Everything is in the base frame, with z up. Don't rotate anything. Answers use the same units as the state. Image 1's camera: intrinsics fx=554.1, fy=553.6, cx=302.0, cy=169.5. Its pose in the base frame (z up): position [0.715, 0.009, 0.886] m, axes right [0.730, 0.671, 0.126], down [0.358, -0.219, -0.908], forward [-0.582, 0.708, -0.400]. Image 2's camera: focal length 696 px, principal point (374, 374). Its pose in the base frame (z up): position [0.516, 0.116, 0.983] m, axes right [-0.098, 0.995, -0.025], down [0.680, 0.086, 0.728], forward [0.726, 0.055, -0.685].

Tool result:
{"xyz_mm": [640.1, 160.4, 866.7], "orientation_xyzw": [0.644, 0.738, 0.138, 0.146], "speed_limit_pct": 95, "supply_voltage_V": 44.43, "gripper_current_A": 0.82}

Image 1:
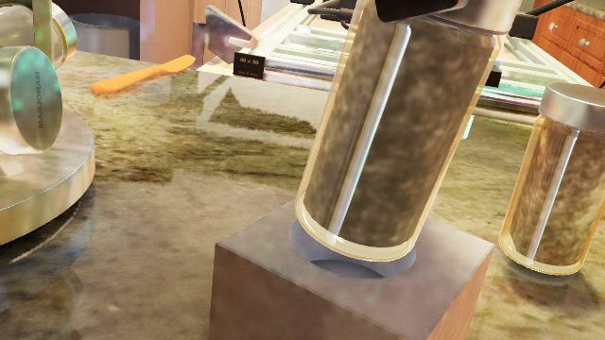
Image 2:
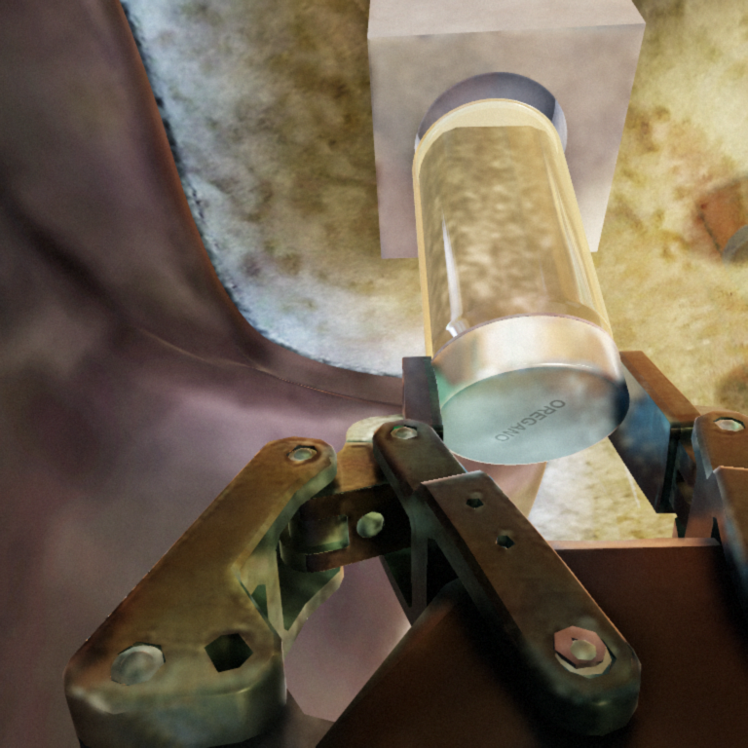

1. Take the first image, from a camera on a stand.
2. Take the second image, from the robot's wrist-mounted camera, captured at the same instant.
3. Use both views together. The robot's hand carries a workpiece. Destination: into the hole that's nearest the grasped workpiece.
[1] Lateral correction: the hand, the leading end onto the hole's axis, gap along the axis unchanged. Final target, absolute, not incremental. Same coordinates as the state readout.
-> [639.8, 162.5, 866.7]
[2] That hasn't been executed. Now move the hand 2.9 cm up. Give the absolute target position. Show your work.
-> Now at [640.1, 160.4, 866.7]
Move by [0.0, 0.0, 29.0]
x: 640.1 + 0.0 = 640.1
y: 160.4 + 0.0 = 160.4
z: 866.7 + 29.0 = 895.7
Final answer: [640.1, 160.4, 895.7]
